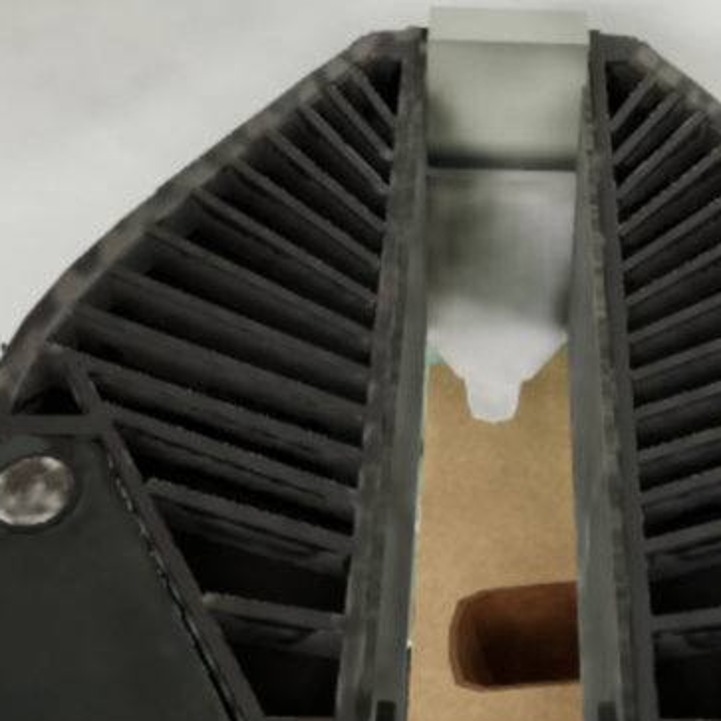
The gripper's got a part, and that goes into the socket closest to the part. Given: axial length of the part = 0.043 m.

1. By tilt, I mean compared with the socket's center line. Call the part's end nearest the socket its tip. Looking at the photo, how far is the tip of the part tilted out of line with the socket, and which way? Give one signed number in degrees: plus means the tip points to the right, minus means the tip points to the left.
-11.8°
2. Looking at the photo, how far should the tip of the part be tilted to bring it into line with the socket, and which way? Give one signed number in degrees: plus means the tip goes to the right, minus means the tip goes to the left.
11.8°
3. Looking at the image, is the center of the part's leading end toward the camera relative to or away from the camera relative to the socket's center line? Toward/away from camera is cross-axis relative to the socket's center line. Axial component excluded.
away
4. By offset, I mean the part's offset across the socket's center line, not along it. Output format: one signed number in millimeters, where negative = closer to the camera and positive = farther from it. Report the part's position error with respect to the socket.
11.7
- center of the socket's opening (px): (545, 633)
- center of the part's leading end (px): (492, 404)
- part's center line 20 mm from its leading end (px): (499, 253)
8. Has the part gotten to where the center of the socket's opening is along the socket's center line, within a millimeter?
no
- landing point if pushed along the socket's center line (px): (531, 543)
